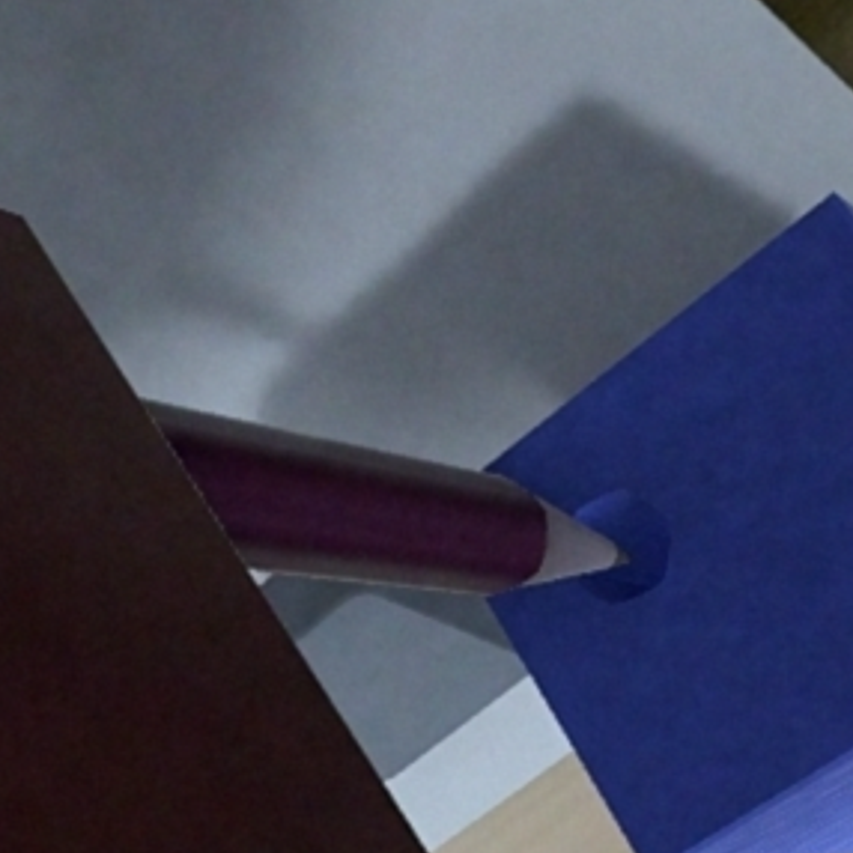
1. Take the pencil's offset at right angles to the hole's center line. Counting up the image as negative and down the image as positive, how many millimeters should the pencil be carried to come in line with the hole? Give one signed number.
-1 mm
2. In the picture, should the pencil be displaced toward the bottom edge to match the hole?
No
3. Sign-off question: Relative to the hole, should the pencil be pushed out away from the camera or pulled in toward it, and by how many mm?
Out away from the camera, 2 mm
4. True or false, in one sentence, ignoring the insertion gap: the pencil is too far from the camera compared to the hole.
False, it is not too far from the camera.
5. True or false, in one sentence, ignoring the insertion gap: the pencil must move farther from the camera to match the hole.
True, it must move farther from the camera.
